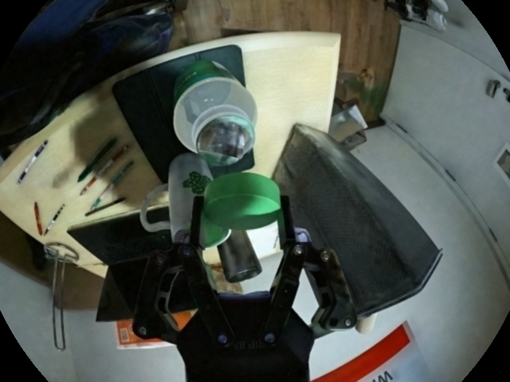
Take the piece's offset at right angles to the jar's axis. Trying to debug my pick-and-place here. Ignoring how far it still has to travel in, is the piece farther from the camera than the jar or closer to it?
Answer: Farther
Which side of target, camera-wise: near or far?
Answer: Far.
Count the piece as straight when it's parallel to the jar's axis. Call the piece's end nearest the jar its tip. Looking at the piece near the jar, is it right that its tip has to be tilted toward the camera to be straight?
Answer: No
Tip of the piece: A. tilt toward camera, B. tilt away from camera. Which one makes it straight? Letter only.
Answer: B
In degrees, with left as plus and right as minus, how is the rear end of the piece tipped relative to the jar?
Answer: +18°
